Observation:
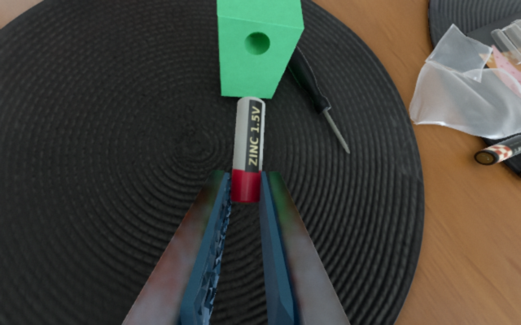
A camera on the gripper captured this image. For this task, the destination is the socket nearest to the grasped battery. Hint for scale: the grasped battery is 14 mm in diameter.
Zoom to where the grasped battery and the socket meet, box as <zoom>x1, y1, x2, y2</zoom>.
<zoom>110, 0, 380, 270</zoom>
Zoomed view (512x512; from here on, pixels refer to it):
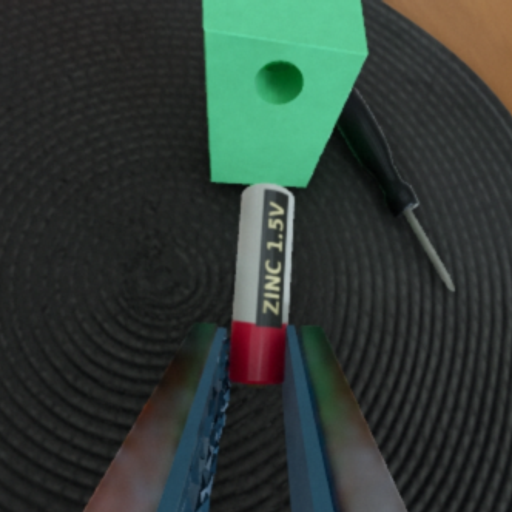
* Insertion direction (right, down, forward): [-0.06, -0.98, 0.19]
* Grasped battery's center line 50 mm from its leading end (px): [256, 384]
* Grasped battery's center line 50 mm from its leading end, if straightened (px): [279, 384]
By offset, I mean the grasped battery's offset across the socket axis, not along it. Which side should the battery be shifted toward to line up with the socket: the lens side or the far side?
the far side
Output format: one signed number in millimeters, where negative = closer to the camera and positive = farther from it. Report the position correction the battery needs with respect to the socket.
2.7
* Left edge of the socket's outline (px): [254, 85]
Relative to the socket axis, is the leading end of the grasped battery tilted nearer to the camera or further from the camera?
Nearer
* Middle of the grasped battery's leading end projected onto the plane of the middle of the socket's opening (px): [261, 77]
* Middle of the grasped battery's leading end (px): [268, 194]
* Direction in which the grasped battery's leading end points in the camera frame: [0.05, -0.99, 0.16]
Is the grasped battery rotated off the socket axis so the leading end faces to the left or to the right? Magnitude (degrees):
Right, 7 degrees
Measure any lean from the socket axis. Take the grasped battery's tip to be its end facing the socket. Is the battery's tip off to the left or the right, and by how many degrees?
The right, 7°
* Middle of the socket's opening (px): [279, 84]
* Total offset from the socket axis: 5.8 mm
